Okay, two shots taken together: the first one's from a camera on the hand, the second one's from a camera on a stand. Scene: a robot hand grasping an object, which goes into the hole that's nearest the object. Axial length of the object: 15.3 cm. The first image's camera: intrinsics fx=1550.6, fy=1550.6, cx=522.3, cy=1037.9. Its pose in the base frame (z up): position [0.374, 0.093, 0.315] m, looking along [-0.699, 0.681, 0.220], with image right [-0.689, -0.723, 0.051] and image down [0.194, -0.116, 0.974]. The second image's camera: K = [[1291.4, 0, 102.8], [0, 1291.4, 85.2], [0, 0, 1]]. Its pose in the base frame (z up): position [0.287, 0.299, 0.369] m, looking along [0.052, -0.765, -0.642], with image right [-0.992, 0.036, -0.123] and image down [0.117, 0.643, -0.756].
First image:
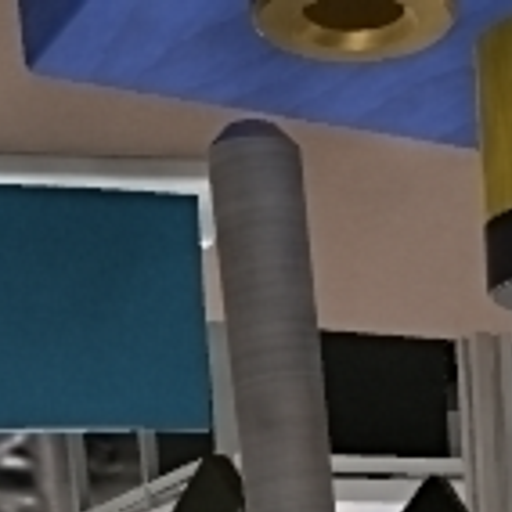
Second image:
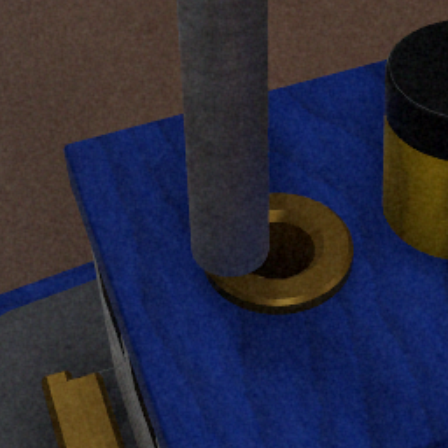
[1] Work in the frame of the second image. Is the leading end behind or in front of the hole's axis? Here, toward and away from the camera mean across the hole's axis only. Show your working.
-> The second image: leading end at [230, 259], hole at [276, 243]
The first image: leading end at [251, 127], hole at [354, 23]
Let g be the gap along the axis, d the offset away from the second image's camera, and s the offset to the right in the second image
s ≈ -5.1 mm
In the second image it looks -1.4 mm out along the axis: 0.67 g + 0.74 d + 0.02 s = -1.4
In the first image it looks 7.2 mm out along the axis: 0.94 g - 0.24 d + 0.25 s = 7.2
Solving: g = 7.0 mm, d = -8.1 mm
Final answer: In front

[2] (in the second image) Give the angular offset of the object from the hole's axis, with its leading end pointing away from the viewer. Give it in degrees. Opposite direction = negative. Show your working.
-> If it were straight, the object would be seen about 42° from end-on
It's seen about 41° from end-on
Its tail end leans 42 - 41 = 1° toward the viewer, so its leading end points away from the viewer
Final answer: +1

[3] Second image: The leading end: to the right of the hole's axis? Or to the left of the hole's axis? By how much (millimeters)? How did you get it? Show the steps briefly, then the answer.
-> Leading end at [230, 259], hole at [276, 243]
Gap along the axis ≈ 7.0 mm
Pushed straight in, it lands at [234, 302]
Its miss has a component of 46.2 px to the left
Scale that way ≈ 9.12 px/mm
Offset = 46.2 / 9.12 = 5.1 mm
Final answer: Left, 5.1 mm

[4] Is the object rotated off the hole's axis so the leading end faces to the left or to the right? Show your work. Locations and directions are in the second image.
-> Leading end at [230, 259]
30 mm back along its center line: [223, 35]
If it were straight, that would be at [210, 35]
The difference has a component of 12.9 px to the right
At about 11.2 px/mm, that's 12.9 / 11.2 = 1.2 mm
Its tail end leans asin(1.2 / 30) = 2° that way, so its leading end points to the left
Final answer: Left

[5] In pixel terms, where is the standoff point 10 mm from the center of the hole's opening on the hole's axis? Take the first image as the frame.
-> [363, 155]

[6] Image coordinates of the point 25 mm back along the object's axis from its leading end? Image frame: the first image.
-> [283, 440]

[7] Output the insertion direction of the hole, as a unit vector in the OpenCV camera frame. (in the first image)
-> [-0.05, -0.97, -0.22]

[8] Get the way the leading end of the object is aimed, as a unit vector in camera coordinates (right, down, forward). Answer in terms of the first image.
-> [-0.07, -0.97, -0.25]

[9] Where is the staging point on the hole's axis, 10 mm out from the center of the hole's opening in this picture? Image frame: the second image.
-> [272, 180]

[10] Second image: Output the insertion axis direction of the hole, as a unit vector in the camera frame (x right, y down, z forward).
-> [0.12, 0.76, 0.64]

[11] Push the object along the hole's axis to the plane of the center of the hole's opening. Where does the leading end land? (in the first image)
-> [243, 35]

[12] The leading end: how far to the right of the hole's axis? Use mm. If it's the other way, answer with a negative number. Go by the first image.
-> -9.3

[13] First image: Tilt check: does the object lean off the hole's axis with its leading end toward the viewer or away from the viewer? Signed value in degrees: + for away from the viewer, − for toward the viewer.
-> -2

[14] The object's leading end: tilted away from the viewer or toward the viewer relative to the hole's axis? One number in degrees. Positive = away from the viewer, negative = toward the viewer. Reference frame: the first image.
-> -2
